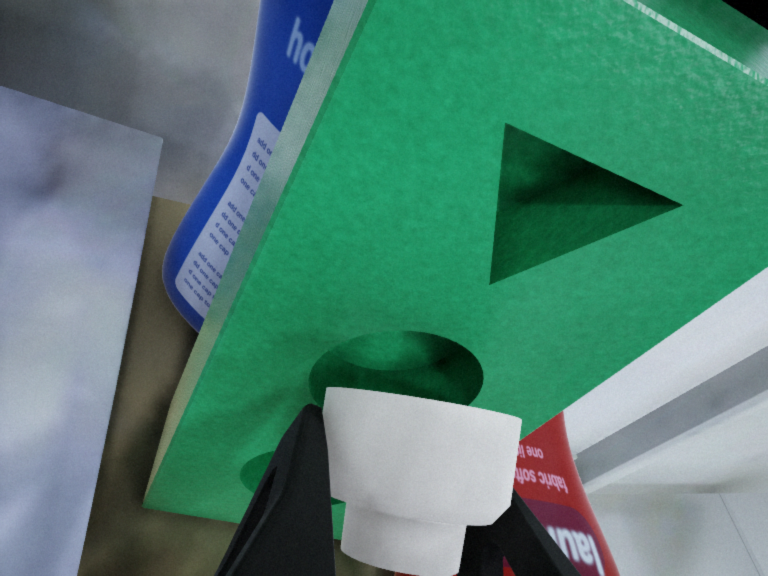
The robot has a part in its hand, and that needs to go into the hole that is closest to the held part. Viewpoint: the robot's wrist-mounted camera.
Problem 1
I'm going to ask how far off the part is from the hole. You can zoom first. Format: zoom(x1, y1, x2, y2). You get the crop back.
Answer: zoom(240, 136, 680, 576)
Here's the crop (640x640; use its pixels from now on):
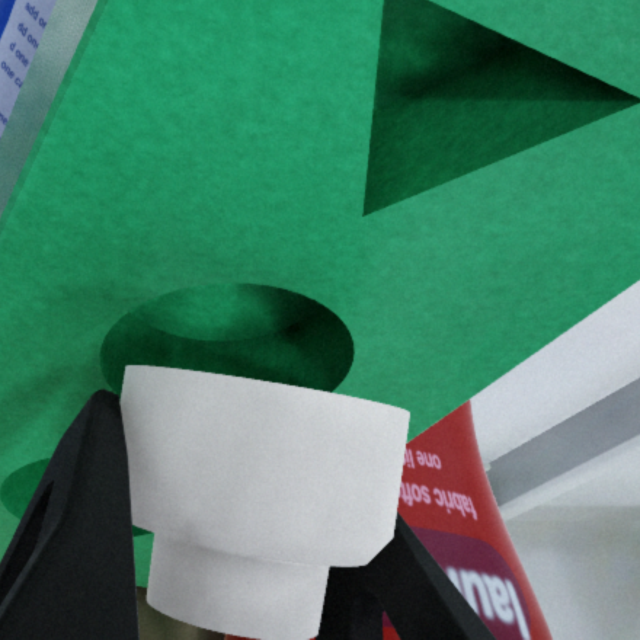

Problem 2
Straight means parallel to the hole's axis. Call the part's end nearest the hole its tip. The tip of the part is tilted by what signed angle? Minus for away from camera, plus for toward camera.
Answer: +27°

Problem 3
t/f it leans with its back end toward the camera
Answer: false

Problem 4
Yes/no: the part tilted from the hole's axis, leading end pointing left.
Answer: no

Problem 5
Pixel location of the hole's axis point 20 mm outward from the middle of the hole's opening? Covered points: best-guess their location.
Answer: [227, 466]

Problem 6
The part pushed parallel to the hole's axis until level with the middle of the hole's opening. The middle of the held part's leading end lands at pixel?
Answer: [261, 318]

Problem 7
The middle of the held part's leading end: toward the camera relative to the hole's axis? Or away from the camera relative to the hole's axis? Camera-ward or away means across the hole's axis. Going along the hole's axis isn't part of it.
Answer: toward

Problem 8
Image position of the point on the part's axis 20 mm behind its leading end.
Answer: [244, 520]

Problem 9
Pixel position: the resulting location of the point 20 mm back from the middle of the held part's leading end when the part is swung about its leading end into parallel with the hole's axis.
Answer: [270, 512]

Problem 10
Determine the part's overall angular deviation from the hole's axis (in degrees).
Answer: 29 degrees
